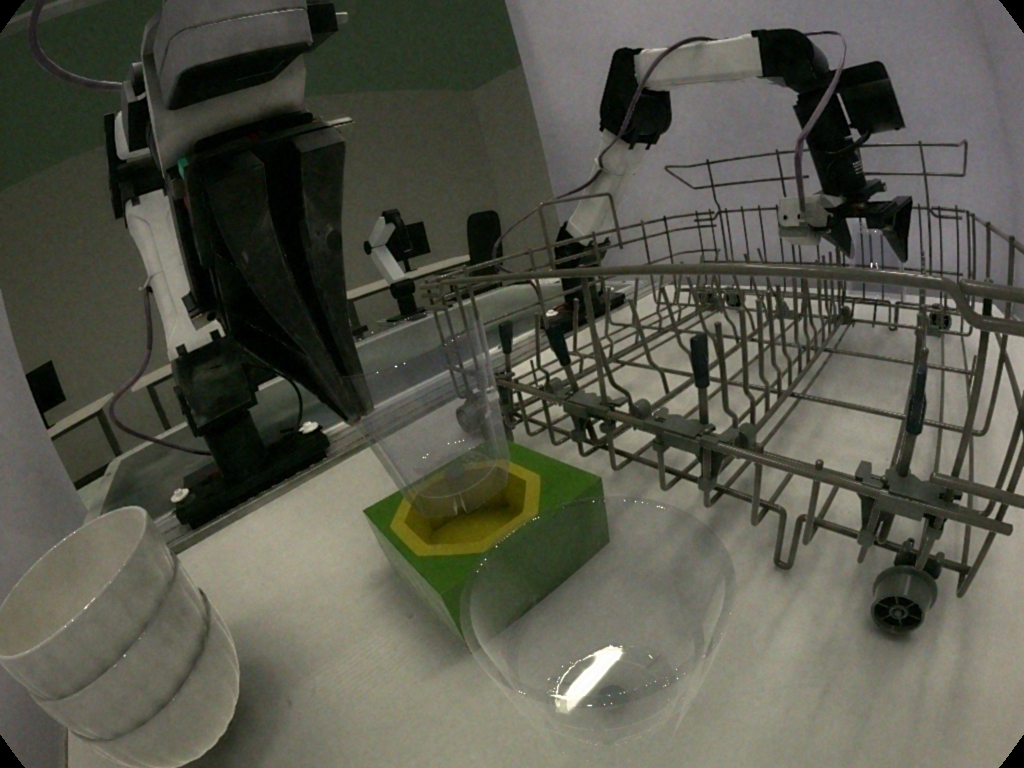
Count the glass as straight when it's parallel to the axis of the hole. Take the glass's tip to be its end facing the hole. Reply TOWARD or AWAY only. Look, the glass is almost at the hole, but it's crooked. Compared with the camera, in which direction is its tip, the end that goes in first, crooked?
AWAY
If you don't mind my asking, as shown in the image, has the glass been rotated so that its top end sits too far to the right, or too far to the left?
Its top end sits 4° too far to the left.
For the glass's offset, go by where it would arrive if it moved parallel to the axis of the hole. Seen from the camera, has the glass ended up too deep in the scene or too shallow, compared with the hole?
Too deep
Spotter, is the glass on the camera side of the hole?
No
